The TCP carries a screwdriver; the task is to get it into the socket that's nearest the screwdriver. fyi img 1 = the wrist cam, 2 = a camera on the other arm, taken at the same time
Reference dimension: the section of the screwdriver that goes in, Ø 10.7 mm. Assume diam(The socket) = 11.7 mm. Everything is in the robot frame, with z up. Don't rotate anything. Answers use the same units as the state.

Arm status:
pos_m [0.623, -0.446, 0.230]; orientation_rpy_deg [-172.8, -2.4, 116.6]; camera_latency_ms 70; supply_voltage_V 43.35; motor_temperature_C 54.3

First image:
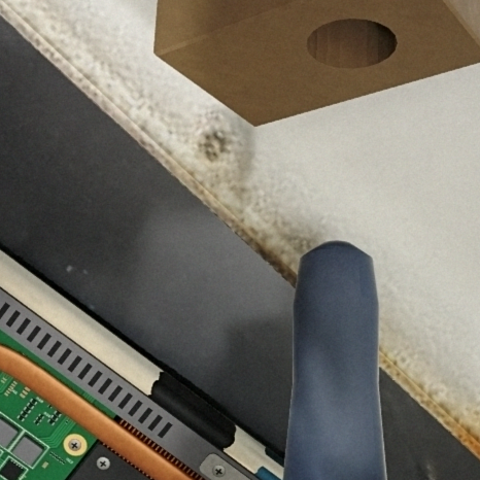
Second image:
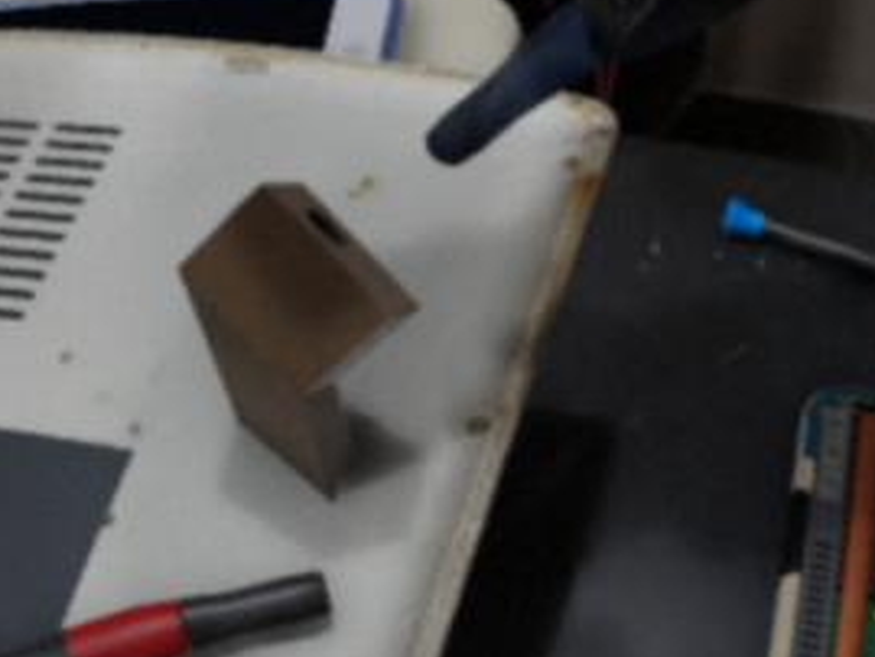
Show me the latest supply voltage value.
43.35 V
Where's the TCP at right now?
[0.623, -0.446, 0.230]
